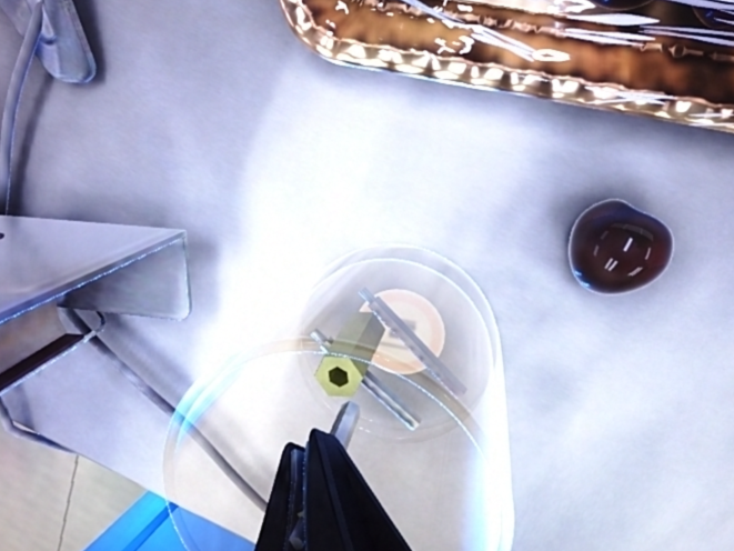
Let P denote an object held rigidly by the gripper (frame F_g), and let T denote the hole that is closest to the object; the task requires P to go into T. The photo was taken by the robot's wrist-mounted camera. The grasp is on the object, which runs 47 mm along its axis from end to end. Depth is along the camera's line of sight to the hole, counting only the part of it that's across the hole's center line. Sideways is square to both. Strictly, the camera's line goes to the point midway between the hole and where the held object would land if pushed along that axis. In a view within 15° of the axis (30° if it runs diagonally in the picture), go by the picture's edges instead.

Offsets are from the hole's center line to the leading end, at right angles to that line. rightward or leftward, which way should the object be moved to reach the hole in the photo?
leftward

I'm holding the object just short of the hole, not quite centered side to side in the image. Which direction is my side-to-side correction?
Leftward.
